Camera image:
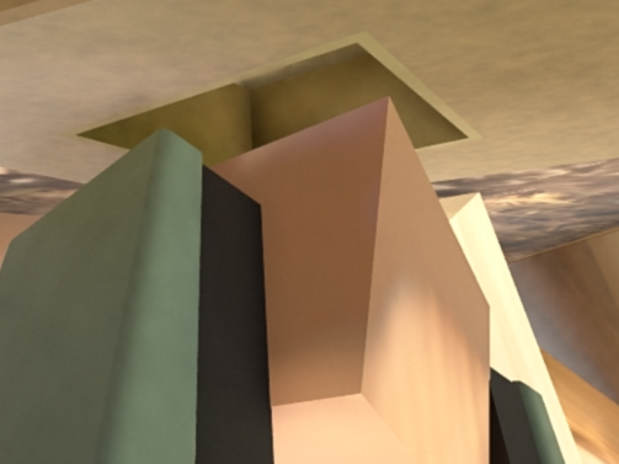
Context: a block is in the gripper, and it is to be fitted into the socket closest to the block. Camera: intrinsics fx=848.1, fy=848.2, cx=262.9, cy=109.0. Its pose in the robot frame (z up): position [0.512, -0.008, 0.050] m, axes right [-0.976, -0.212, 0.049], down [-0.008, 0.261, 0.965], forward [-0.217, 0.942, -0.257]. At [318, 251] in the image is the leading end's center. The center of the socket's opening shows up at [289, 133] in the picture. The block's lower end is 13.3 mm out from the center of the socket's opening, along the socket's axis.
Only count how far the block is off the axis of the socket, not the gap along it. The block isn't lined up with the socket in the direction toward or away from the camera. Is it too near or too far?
Too far
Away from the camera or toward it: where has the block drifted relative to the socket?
Away from it
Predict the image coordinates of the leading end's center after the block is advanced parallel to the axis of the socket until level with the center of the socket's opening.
[310, 136]
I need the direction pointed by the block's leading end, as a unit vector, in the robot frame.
[-0.29, 0.34, -0.90]
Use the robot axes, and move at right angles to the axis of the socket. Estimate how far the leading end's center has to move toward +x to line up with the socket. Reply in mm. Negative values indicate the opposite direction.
2.8
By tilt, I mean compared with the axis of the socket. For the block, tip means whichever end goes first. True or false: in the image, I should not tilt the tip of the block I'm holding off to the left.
False
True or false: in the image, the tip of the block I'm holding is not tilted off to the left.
True
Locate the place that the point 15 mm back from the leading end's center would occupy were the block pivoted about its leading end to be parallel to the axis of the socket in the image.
[327, 392]
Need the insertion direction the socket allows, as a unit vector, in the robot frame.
[0.00, 0.00, -1.00]
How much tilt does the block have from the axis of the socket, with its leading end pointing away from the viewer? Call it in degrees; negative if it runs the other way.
24
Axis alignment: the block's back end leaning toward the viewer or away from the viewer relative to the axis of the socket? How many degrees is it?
24 degrees toward
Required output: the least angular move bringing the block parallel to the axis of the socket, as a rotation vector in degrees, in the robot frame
[-20, -17, 0]
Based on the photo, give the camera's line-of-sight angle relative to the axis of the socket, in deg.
77
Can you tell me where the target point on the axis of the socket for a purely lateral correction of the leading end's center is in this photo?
[296, 251]
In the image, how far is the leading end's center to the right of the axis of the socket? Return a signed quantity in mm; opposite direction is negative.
2.4
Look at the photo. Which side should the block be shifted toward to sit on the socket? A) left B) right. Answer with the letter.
A
